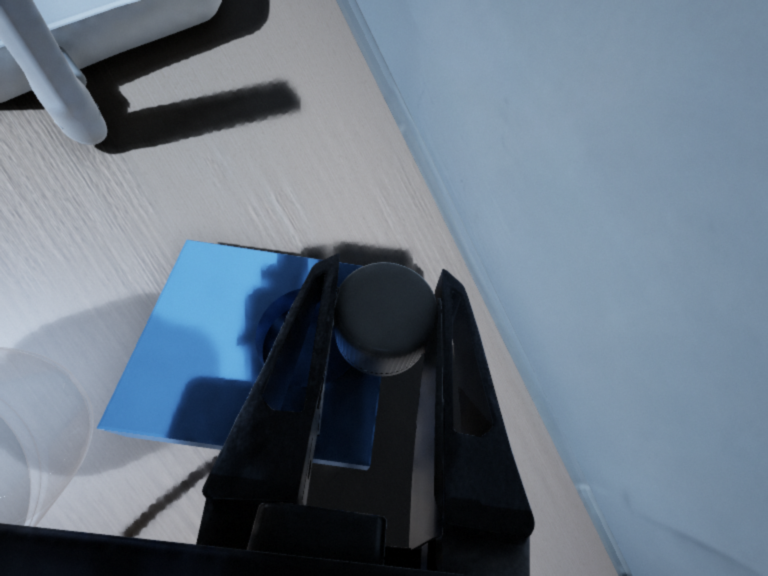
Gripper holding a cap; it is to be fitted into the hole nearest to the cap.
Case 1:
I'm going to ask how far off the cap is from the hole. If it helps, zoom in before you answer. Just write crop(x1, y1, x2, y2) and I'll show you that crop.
crop(160, 196, 540, 576)
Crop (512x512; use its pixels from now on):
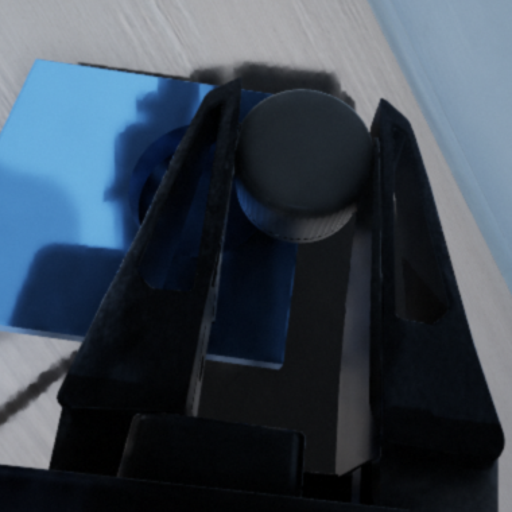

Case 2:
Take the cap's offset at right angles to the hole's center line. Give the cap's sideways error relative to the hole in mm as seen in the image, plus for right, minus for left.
+22.8 mm

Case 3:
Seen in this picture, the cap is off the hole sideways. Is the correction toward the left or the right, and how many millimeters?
Toward the left, 22.8 mm

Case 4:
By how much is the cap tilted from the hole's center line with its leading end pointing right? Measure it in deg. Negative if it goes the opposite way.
+0.7

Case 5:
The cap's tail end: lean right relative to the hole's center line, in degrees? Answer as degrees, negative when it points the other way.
-0.7
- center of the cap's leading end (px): (298, 181)
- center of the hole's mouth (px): (202, 185)
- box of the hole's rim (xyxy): [128, 123, 273, 256]
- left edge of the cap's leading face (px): (236, 182)
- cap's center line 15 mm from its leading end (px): (303, 155)
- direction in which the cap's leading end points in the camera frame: [-0.08, 0.48, 0.88]
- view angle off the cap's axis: 22.5 degrees
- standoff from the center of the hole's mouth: 0.22 cm
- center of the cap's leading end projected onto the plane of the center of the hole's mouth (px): (297, 185)
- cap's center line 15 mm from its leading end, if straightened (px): (304, 154)
